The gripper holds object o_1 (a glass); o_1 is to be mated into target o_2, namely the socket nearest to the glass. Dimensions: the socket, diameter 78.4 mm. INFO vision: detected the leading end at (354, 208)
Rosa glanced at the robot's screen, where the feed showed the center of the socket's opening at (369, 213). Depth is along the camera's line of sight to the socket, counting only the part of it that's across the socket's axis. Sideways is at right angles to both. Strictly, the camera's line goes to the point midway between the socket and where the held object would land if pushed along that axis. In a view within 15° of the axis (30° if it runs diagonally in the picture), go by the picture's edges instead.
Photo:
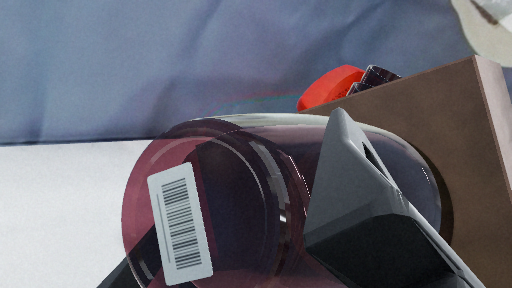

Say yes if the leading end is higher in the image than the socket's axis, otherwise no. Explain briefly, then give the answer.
Leading end at (354, 208), socket at (369, 213)
Gap along the axis ≈ 12.8 mm
Pushed straight in, it lands at (366, 204)
Its miss has a component of 8.9 px toward the top of the picture
Scale that way ≈ 2.14 px/mm
Offset = 8.9 / 2.14 = 4.2 mm
So: Yes

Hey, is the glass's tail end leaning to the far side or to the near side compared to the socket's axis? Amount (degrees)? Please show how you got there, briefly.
If it were straight, the glass would be seen about 27° from end-on
It's seen about 19° from end-on
Its tail end leans 27 - 19 = 8° to the near side, so its leading end points to the far side
So: 8 degrees to the near side

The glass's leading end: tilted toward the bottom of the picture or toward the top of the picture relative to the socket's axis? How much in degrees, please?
5 degrees down
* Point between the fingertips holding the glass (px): (260, 170)
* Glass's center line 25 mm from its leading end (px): (334, 209)
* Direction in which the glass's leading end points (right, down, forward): [0.50, 0.08, 0.86]
